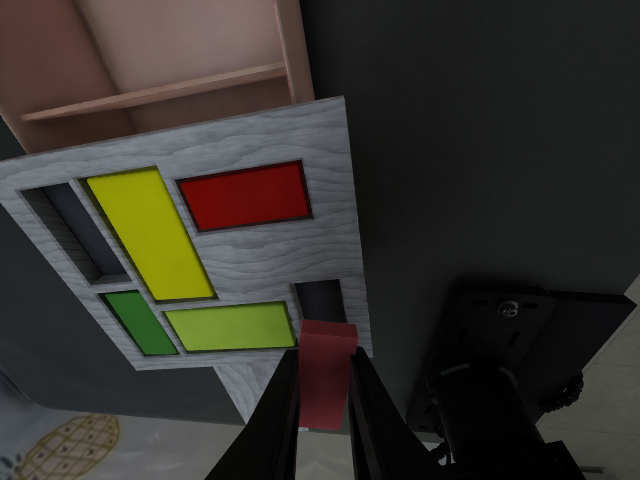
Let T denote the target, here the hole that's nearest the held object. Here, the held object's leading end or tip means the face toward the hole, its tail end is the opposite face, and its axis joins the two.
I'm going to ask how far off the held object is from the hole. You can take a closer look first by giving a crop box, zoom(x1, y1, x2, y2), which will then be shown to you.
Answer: zoom(210, 190, 460, 440)
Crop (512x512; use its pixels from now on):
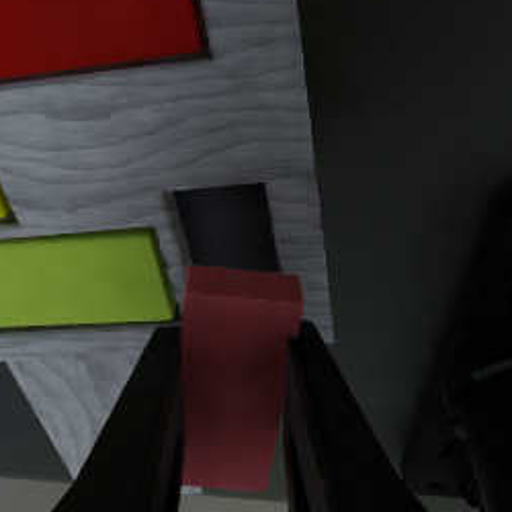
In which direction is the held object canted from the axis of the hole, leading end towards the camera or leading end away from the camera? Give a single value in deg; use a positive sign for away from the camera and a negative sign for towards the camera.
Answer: 10.8
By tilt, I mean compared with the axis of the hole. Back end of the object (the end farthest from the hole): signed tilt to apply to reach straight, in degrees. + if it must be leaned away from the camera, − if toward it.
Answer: 10.8°
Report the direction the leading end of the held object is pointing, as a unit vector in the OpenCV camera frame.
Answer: [0.00, -0.34, 0.94]
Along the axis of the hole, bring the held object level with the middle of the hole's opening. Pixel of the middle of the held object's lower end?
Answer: [235, 262]
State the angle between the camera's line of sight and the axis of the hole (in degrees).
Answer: 47.2°
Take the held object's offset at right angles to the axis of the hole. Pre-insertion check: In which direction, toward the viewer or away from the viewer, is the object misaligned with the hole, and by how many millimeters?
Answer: Toward the viewer, 1.9 mm
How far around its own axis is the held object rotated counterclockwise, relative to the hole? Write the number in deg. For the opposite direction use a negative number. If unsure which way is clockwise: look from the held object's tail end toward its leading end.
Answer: -16.0
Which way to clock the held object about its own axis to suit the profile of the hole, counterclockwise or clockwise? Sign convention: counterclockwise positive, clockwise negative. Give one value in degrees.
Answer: 16.0
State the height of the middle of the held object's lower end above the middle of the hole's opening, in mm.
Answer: 25.0 mm
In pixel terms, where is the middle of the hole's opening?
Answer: [230, 268]
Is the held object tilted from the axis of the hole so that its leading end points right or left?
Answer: Left
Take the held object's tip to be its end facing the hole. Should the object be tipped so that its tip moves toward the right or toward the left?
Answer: Its tip should move toward the right.
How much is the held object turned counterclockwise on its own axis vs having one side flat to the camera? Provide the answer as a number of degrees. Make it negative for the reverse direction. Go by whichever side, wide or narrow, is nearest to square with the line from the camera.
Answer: -7.2
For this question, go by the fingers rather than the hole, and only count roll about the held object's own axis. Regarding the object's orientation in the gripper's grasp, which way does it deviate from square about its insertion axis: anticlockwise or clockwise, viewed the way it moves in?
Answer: Clockwise
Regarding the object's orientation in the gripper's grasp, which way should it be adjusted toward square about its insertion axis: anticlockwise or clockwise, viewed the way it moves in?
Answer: Anticlockwise
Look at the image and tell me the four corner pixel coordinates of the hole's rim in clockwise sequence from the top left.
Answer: [158, 192], [266, 182], [291, 333], [201, 338]
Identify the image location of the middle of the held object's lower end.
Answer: [229, 366]
